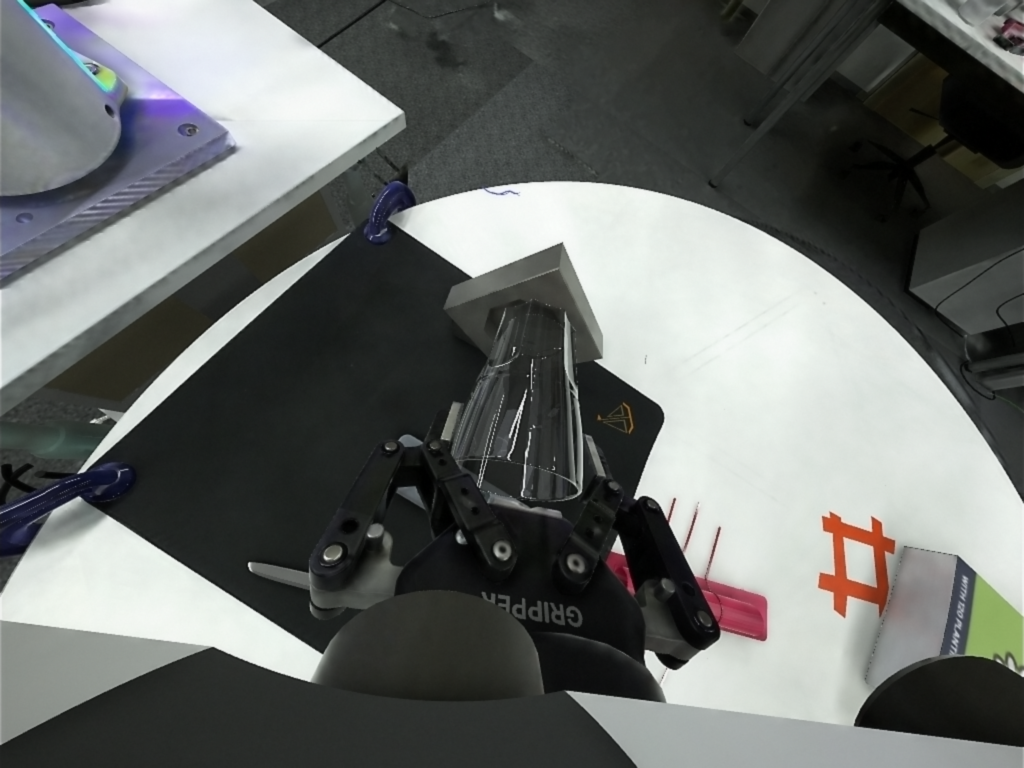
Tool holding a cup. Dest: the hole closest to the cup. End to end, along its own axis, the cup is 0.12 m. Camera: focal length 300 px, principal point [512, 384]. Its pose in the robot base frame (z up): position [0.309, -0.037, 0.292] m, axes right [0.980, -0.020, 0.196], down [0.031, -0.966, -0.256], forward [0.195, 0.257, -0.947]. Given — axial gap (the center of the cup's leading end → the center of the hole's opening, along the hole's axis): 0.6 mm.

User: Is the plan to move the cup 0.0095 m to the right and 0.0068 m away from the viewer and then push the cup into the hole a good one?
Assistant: Not yet. That move goes the wrong way. Move the cup 0.0095 m to the left and 0.0068 m away from the viewer. Then guide it straight in.

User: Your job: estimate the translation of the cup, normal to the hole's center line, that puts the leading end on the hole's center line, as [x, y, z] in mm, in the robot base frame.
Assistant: [-8.4, -0.1, -8.1]

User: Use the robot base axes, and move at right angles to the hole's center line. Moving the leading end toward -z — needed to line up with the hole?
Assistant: yes

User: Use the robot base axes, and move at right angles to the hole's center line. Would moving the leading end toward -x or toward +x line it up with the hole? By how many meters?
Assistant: -x, 0.0084 m

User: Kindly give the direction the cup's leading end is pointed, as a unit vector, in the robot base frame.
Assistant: [0.24, 0.94, -0.26]

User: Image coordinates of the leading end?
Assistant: [536, 328]

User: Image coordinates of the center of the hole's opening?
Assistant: [523, 331]

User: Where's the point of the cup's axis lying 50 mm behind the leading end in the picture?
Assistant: [527, 381]

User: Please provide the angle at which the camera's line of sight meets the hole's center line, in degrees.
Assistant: 48 degrees

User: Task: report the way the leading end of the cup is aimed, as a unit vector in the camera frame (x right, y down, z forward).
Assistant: [0.17, -0.83, 0.53]

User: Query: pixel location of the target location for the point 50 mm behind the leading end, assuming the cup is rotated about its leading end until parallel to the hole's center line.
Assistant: [527, 381]

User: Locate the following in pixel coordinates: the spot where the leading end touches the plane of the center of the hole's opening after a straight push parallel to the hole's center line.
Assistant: [536, 327]
